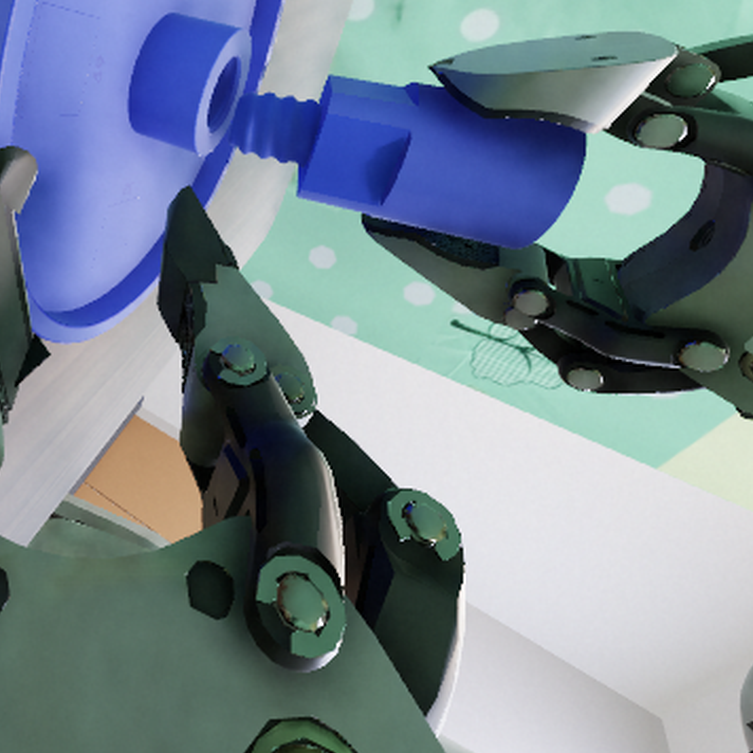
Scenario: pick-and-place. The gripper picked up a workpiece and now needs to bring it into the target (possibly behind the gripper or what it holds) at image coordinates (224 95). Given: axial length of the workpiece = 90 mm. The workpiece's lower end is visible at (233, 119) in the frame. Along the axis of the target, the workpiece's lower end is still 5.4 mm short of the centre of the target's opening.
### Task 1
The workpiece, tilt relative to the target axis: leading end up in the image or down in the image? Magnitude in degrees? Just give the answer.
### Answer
Down, 5 degrees
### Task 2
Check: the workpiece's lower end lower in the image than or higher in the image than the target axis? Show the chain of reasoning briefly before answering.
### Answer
Leading end at (233, 119), target at (224, 95)
Gap along the axis ≈ 5.4 mm
Pushed straight in, it lands at (219, 114)
Its miss has a component of 20.1 px down in the image
Scale that way ≈ 3.03 px/mm
Offset = 20.1 / 3.03 = 6.6 mm
=> Lower
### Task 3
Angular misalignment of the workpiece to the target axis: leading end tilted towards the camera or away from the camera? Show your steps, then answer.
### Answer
If it were straight, the workpiece would be seen about 75° from end-on
It's seen about 88° from end-on
Its back end leans 88 - 75 = 13° away from the camera, so its leading end points towards the camera
=> Towards
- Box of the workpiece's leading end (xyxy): [227, 93, 240, 144]
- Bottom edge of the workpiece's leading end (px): (227, 144)
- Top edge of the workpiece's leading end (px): (240, 93)
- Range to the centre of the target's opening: 19.0 cm
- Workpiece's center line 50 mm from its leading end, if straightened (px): (388, 166)
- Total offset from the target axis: 7.0 mm
